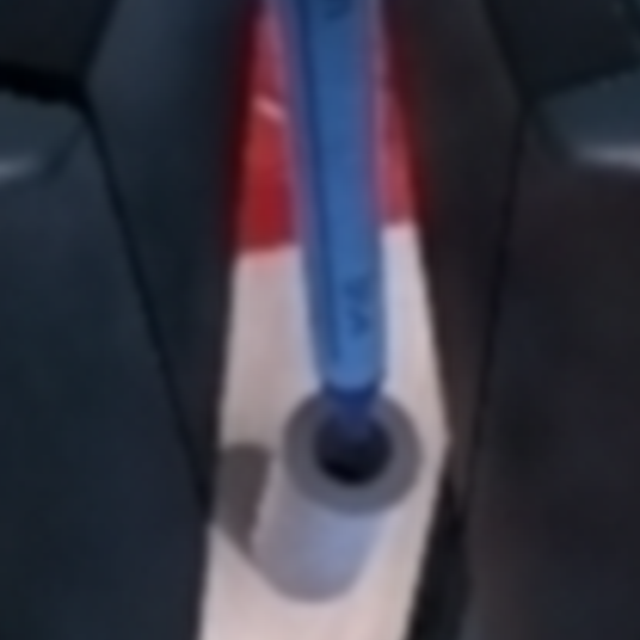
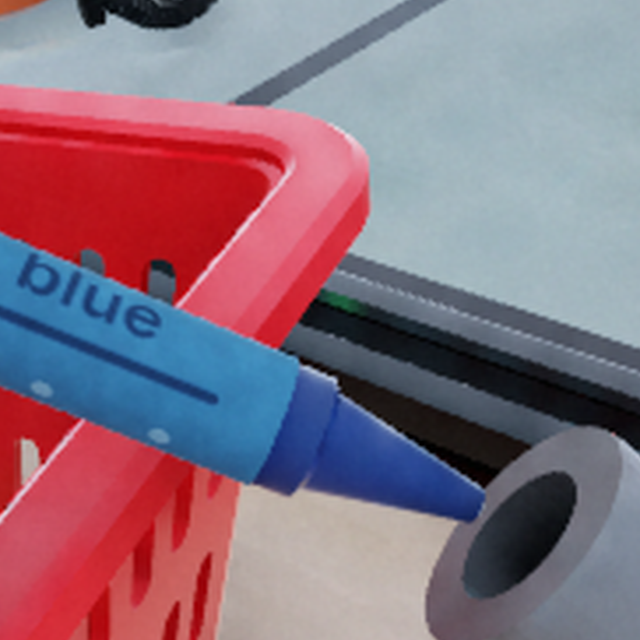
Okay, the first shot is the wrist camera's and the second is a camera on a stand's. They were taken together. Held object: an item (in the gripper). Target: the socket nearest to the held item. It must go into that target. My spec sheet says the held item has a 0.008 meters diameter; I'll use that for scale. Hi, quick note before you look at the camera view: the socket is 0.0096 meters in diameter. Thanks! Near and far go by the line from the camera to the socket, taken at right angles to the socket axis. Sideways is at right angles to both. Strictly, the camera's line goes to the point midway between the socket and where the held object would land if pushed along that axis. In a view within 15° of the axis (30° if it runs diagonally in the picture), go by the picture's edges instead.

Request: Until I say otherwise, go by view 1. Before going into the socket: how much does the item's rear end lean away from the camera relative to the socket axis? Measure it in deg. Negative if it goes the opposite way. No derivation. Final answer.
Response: 8

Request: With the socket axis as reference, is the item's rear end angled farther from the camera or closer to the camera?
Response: Farther

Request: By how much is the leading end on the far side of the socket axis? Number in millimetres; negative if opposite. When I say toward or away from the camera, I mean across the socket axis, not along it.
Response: 0

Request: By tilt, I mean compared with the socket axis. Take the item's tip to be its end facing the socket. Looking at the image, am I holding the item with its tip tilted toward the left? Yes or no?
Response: No
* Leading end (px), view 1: (356, 435)
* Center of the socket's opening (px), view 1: (352, 447)
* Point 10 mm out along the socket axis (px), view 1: (366, 413)
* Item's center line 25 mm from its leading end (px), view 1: (345, 287)
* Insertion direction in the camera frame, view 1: [-0.13, 0.39, 0.91]
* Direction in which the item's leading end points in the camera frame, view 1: [0.07, 0.59, 0.80]
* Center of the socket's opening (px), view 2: (517, 534)
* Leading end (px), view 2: (482, 509)
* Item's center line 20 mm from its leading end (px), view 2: (177, 383)
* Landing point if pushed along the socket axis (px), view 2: (514, 534)
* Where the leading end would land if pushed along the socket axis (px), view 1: (352, 444)

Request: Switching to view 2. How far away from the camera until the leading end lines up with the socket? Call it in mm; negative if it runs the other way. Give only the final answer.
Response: 0
